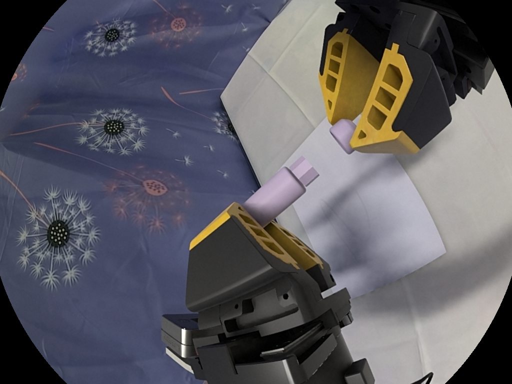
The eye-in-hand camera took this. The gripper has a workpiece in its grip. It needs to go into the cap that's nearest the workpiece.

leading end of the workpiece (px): (311, 165)
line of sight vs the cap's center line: 86.2°
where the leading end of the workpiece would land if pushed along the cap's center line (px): (339, 142)
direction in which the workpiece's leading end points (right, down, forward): [0.70, -0.65, -0.29]
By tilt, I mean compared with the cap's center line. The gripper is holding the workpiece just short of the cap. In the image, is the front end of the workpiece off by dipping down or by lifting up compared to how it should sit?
up
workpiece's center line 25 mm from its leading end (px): (282, 191)
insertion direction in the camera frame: [0.69, -0.58, -0.43]
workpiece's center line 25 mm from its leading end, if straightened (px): (281, 188)
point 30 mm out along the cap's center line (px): (304, 170)
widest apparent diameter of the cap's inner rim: 28 px
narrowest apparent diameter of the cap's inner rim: 2 px
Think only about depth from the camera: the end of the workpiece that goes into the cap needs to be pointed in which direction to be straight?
Toward the camera
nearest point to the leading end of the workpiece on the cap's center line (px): (312, 164)
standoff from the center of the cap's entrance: 23 mm
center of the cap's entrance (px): (338, 142)
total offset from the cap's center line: 9 mm
